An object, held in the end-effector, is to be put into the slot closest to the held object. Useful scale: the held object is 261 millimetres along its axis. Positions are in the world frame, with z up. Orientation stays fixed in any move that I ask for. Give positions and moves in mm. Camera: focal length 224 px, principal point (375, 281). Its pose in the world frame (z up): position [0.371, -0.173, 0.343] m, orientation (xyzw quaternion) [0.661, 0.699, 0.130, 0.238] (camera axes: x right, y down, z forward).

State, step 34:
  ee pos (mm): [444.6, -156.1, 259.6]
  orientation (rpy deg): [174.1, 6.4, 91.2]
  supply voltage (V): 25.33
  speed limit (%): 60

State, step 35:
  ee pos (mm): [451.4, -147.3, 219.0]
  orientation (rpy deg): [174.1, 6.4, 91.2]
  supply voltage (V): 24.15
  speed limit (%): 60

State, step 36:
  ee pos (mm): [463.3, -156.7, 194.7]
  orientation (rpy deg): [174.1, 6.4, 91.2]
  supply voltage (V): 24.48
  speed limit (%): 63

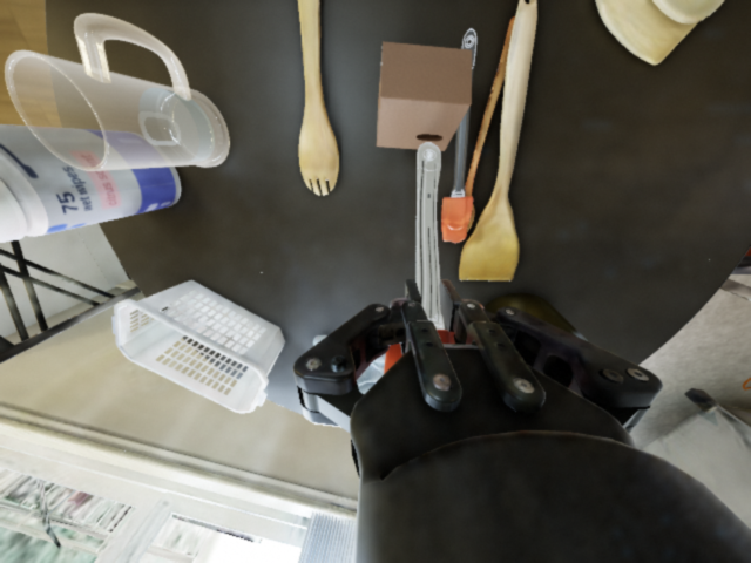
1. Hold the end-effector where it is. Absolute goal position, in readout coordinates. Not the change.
[463.3, -156.7, 194.7]

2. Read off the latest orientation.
[174.1, 6.4, 91.2]
